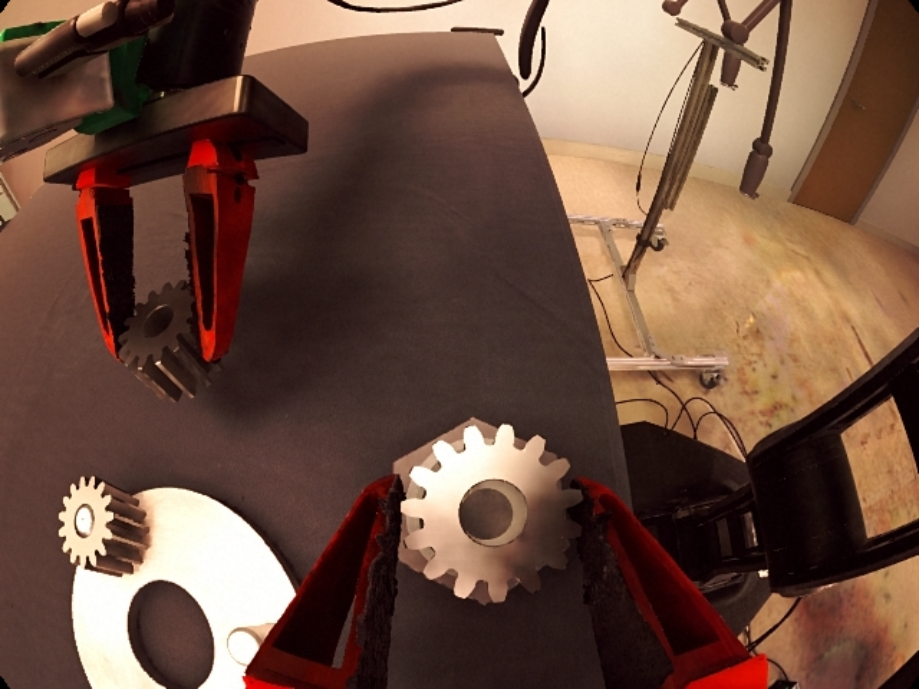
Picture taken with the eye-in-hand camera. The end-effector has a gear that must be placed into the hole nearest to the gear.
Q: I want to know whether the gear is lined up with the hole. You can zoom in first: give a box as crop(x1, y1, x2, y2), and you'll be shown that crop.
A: crop(310, 360, 630, 680)
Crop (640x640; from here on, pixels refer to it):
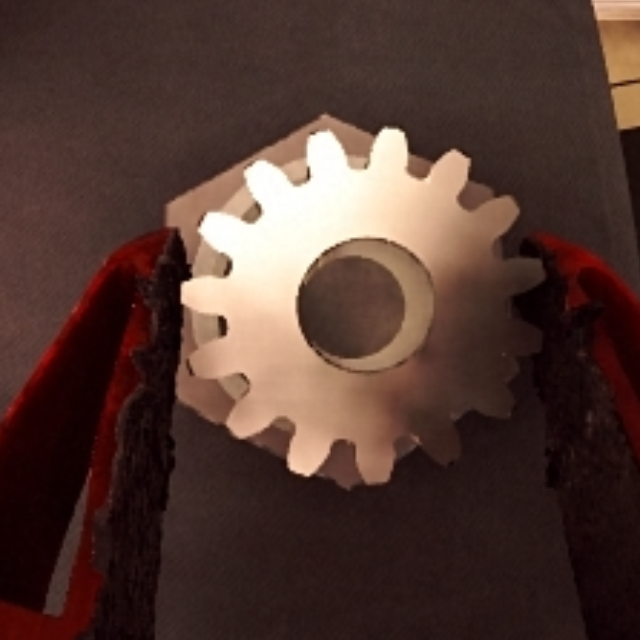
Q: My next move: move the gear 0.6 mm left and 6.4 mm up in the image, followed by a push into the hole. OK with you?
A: Not yet. Tilt the gear's top 10° up in the image, pivoting on its bottom. Then make that move, and guide it straight in.
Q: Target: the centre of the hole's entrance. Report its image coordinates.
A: [338, 292]
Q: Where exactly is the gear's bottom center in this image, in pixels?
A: [352, 307]
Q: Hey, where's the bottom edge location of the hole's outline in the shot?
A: [340, 418]
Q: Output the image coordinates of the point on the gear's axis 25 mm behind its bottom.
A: [367, 305]
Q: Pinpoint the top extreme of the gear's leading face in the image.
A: [350, 164]
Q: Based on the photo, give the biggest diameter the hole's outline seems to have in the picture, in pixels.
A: 256 px
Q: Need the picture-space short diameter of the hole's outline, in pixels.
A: 241 px
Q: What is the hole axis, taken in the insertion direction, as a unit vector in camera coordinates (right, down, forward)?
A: [-0.02, 0.58, 0.82]
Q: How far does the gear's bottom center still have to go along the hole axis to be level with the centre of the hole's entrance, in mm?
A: Can't tell exactly when looking along the axis: roughly 15 to 29 mm. A look from the side would help.
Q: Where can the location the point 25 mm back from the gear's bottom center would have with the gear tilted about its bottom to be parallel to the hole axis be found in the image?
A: [370, 268]
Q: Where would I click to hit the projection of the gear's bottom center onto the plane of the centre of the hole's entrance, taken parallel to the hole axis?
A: [342, 328]
